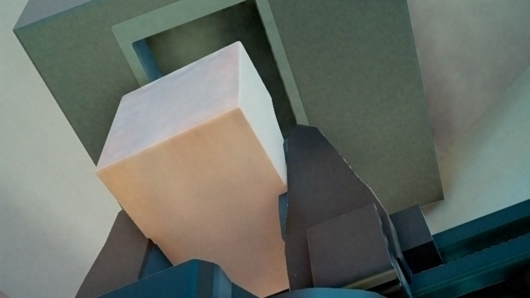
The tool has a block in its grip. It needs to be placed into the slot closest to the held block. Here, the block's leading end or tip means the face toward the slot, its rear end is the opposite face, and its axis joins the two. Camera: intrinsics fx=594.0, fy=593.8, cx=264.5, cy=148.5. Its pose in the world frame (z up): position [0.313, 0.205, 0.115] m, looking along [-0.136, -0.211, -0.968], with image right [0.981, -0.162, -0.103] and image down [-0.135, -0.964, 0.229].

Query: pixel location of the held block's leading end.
[243, 171]
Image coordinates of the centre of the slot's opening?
[237, 126]
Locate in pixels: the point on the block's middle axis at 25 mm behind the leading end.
[244, 241]
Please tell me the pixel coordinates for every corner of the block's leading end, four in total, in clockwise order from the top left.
[121, 95], [239, 38], [347, 235], [246, 274]
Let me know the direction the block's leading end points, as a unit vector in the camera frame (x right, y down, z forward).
[-0.04, -0.54, 0.84]
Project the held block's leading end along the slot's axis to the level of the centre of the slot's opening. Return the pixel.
[236, 136]
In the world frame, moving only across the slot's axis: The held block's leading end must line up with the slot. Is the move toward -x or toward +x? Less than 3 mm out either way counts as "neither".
neither
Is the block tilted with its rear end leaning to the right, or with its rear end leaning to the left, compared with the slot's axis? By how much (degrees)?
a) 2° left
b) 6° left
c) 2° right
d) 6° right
b
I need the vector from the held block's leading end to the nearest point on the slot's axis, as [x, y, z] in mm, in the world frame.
[0.8, 2.5, 0.9]
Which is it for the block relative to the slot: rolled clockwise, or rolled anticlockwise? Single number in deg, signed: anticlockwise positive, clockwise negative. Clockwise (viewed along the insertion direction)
+8
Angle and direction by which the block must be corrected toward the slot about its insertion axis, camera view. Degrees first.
8° clockwise
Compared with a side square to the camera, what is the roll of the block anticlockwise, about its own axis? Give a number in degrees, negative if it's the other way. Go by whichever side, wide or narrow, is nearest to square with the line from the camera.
+27
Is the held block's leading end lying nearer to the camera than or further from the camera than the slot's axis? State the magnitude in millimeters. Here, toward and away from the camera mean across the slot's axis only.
Further, 3 mm
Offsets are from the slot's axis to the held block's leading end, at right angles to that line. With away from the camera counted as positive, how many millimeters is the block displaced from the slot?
3 mm
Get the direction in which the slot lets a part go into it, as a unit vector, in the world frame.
[-0.19, 0.37, -0.91]
